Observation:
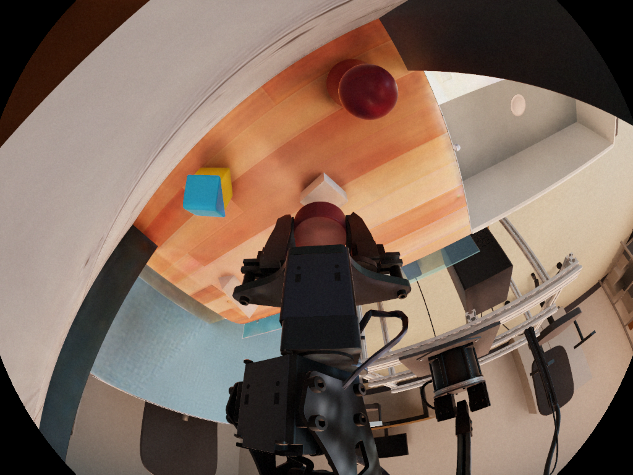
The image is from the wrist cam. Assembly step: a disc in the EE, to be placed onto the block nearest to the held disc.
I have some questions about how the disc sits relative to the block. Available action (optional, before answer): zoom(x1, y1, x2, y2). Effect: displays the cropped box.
zoom(260, 160, 360, 260)
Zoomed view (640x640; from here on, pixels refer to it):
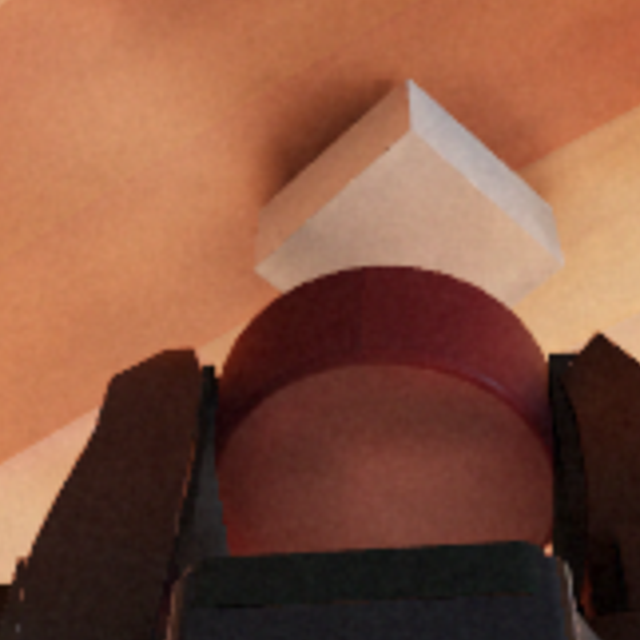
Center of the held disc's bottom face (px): (385, 407)
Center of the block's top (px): (409, 267)
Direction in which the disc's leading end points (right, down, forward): [0.00, -0.64, 0.77]

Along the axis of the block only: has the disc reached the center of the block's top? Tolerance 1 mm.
No
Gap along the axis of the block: 25.7 mm
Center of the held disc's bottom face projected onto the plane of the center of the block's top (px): (381, 286)

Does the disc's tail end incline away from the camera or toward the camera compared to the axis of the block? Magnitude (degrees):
Toward, 2°

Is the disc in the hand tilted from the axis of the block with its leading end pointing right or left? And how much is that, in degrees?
Right, 1°

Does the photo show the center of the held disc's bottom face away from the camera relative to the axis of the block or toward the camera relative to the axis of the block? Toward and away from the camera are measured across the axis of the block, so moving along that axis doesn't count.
Away
